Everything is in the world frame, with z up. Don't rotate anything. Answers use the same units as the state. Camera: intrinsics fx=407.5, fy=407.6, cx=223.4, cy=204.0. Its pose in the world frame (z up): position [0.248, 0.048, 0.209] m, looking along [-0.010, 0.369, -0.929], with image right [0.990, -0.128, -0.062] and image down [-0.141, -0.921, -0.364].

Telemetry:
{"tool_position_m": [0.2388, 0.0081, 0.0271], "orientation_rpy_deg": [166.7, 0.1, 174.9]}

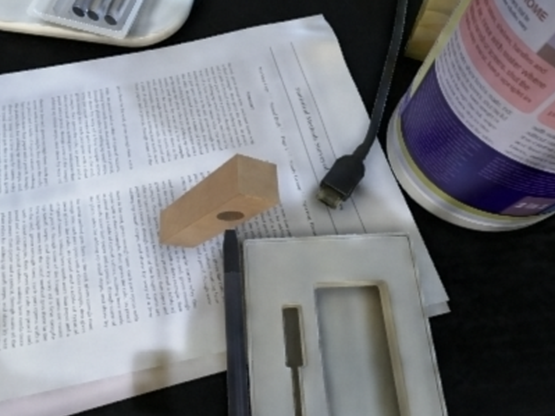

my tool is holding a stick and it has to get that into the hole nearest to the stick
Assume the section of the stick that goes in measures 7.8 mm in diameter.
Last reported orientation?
[166.7, 0.1, 174.9]
